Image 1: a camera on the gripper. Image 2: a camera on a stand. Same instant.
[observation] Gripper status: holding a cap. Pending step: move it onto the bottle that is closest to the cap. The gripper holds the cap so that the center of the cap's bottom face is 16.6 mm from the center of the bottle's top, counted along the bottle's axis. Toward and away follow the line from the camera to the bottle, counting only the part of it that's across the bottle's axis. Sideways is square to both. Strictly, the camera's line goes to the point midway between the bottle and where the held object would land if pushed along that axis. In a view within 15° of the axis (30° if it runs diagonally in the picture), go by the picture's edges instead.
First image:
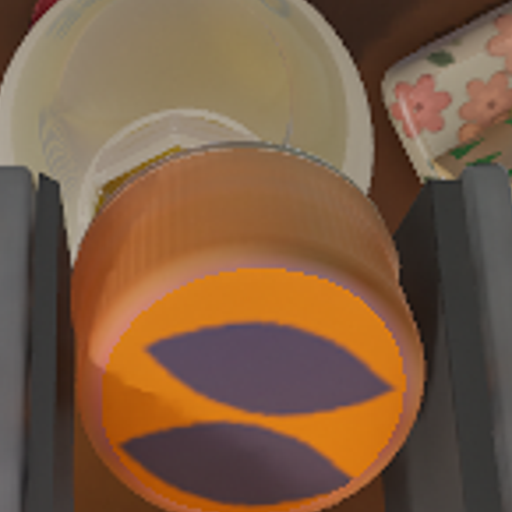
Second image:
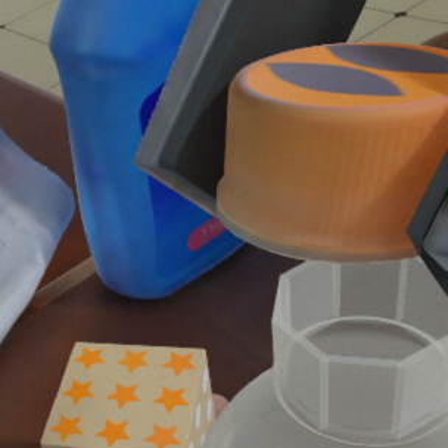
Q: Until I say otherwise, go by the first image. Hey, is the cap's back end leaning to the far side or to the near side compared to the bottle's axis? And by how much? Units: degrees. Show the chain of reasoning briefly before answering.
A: If it were straight, the cap would be seen about 19° from end-on
It's seen about 31° from end-on
Its back end leans 31 - 19 = 12° to the far side, so its leading end points to the near side
Answer: far side, 12°
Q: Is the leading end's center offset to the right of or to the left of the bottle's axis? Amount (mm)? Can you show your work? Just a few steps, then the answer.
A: Leading end at [232, 288], bottle at [186, 249]
Gap along the axis ≈ 16.6 mm
Pushed straight on, it lands at [224, 244]
Its miss has a component of 38.6 px right
Scale that way ≈ 8.3 px/mm
Offset = 38.6 / 8.3 = 4.7 mm
Answer: right, 4.7 mm
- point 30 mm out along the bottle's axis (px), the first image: [192, 340]
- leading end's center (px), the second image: [338, 208]
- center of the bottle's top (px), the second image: [366, 301]
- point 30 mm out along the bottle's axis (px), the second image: [375, 133]
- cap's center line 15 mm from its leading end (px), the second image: [349, 108]
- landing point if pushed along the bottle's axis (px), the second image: [336, 292]
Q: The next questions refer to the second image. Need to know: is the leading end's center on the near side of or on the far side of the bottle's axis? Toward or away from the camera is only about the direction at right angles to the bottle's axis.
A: far side
